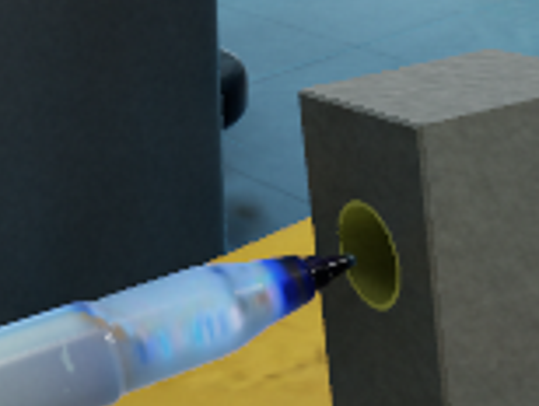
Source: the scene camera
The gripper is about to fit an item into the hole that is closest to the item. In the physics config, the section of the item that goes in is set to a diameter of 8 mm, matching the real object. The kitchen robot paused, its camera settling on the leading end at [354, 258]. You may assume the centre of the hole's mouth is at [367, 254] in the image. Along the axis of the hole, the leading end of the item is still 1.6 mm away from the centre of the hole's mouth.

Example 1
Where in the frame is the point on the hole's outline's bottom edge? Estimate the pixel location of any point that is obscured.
[383, 304]

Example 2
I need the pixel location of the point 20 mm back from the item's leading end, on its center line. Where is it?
[176, 323]

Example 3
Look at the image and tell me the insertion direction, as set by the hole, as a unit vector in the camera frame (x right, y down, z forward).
[0.94, -0.17, 0.31]

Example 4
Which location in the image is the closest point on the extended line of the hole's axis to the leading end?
[354, 258]

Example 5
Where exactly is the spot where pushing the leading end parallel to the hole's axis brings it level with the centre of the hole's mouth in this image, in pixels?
[368, 255]

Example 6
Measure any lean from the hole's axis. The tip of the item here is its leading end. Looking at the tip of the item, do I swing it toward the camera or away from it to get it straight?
Away

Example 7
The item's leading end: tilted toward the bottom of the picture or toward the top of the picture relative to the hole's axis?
up

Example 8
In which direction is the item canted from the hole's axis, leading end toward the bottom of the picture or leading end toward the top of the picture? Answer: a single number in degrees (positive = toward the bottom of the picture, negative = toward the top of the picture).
-5
